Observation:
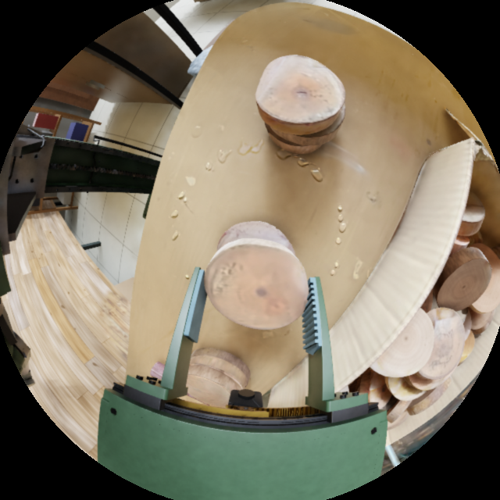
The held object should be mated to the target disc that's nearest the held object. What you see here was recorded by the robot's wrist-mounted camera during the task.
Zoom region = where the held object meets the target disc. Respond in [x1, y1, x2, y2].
[170, 170, 340, 340]
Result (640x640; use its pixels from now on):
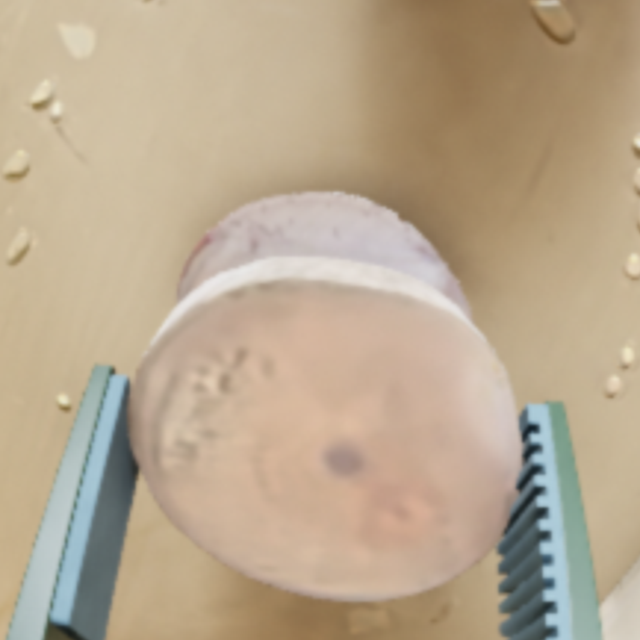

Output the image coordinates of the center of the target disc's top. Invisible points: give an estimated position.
x=317, y=343

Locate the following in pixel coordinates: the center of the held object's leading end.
x=323, y=419

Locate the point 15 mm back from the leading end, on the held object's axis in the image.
x=320, y=451

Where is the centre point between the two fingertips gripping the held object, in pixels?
x=326, y=424

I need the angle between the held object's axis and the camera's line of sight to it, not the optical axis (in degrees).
22°

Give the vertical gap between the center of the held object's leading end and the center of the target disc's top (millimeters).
21 mm

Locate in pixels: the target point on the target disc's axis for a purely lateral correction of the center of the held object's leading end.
x=295, y=371

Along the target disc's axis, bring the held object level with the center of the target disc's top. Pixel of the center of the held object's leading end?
x=341, y=385

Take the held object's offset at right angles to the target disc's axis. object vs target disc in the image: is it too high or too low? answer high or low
low

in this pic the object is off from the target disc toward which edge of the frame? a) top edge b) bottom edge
b

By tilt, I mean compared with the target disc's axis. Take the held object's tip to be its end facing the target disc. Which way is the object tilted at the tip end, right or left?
Left

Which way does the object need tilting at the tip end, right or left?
Right

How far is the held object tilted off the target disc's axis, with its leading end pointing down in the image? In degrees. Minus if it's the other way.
0

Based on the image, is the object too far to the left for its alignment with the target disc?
No

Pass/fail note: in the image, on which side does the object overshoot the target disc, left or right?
Right
